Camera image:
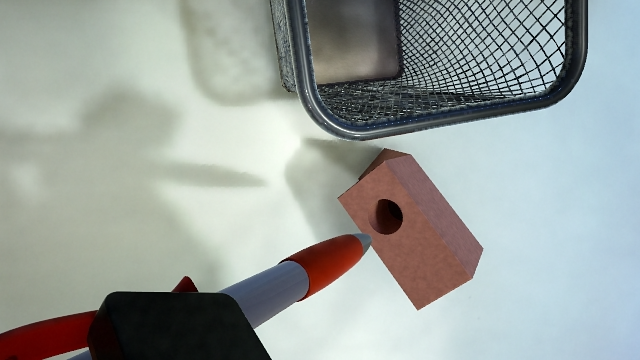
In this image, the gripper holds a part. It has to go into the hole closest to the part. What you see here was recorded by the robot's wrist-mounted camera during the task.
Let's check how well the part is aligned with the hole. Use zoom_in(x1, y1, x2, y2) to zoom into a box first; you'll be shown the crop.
zoom_in(310, 180, 420, 290)
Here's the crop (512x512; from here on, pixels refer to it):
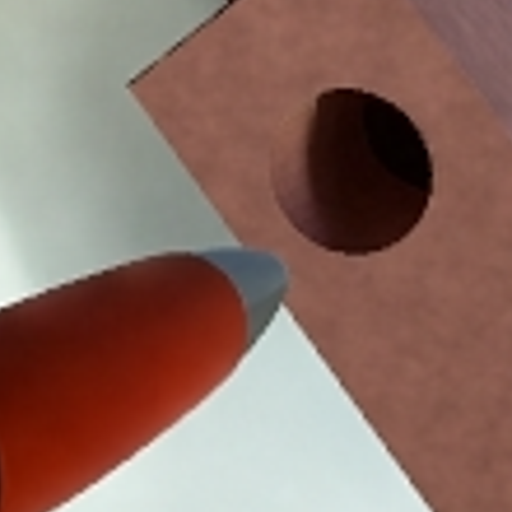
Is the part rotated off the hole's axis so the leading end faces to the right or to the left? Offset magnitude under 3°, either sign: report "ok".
ok
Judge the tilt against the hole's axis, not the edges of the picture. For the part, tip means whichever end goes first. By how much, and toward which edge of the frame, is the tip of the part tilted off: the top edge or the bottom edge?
3° toward the bottom edge
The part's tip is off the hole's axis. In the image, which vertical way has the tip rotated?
Down
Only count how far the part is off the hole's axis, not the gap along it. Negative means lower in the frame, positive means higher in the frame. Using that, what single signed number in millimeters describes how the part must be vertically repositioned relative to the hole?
+3.6 mm
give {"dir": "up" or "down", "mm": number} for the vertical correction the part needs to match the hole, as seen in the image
{"dir": "up", "mm": 3.6}
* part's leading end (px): [264, 277]
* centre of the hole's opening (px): [349, 171]
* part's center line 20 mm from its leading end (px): [166, 330]
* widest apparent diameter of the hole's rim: 171 px
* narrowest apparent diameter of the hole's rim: 158 px
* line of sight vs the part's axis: 22°
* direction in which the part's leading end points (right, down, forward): [0.43, -0.06, 0.90]
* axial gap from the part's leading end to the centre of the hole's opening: 24.5 mm
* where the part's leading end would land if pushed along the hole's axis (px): [357, 212]
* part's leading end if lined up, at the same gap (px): [254, 230]
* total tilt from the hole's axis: 3°
